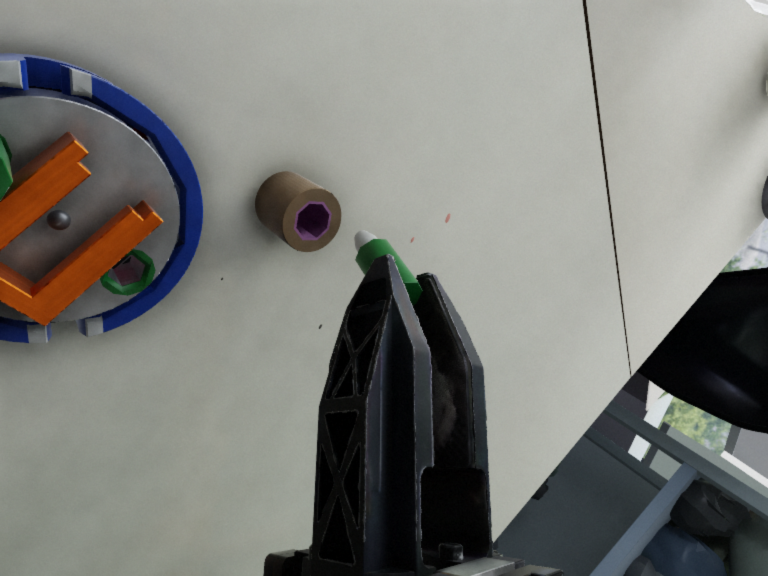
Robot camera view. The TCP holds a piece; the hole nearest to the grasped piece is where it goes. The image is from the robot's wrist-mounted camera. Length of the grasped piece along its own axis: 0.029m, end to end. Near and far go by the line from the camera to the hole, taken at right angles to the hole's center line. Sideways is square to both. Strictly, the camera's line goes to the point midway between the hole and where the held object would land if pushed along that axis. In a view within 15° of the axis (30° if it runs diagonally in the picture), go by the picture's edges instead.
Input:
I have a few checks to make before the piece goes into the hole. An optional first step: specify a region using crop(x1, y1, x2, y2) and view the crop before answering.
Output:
crop(260, 130, 420, 290)
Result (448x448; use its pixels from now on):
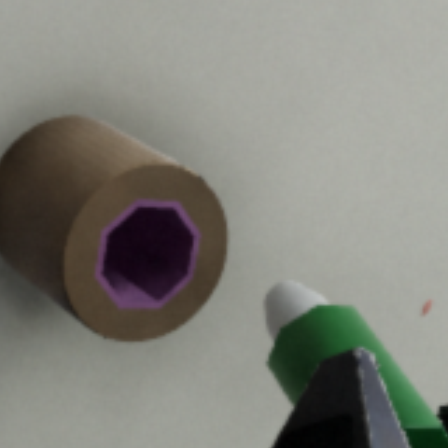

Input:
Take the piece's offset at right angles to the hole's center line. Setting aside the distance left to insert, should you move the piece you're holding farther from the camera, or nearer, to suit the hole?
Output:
Nearer

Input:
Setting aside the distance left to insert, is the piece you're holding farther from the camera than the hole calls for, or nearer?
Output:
Farther

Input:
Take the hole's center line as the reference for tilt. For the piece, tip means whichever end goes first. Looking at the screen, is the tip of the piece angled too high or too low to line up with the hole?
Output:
Too high

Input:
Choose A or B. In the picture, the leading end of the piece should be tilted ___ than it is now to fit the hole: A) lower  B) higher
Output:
A
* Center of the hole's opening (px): (148, 255)
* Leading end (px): (282, 297)
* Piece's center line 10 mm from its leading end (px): (320, 351)
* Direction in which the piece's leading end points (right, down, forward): [-0.43, -0.65, 0.63]

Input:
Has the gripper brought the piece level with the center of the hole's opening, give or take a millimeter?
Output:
No
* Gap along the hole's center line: 20.8 mm
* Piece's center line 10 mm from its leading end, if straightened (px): (335, 329)
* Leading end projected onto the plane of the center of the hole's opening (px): (187, 237)
